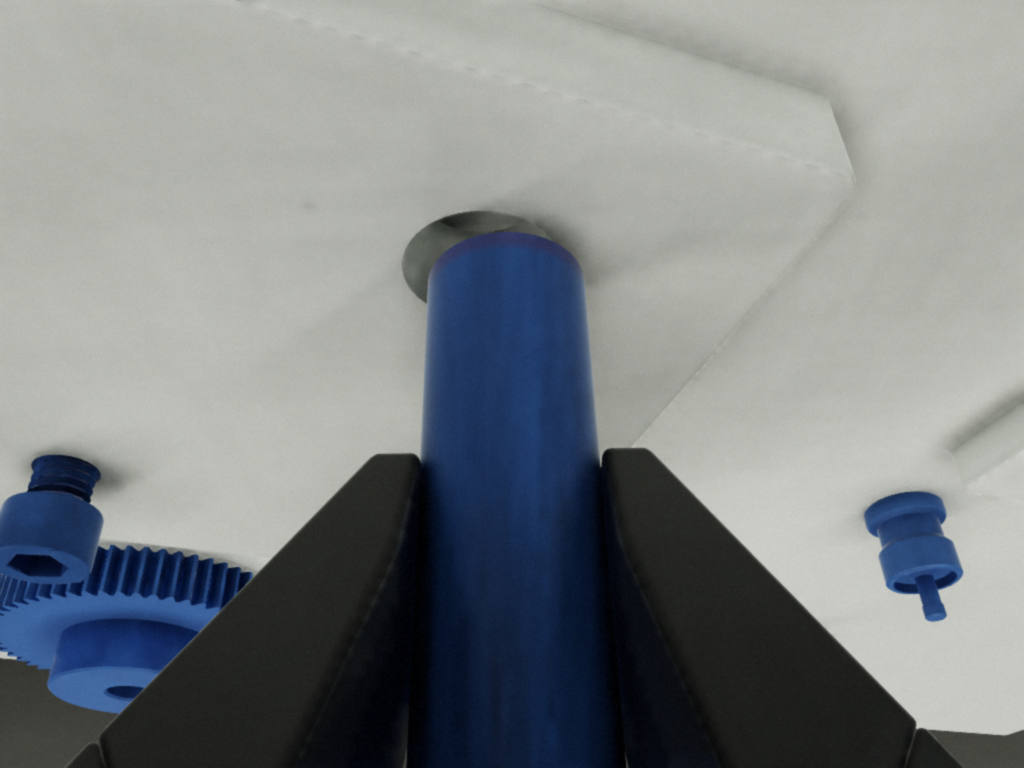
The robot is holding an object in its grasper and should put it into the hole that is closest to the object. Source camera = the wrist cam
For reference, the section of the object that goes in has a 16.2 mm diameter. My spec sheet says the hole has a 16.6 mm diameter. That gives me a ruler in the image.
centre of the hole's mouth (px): [481, 269]
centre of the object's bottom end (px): [506, 283]
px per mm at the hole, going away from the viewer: 6.3
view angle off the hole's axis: 48°
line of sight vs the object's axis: 49°
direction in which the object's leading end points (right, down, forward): [-0.02, -0.82, 0.57]
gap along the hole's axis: 4 mm
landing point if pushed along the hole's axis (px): [505, 257]
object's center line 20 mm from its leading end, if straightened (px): [511, 449]
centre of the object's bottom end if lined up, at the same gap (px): [482, 294]

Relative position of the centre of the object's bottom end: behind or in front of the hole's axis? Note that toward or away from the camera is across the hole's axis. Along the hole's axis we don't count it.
in front

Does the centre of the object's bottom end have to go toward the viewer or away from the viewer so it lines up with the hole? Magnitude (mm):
2 mm away
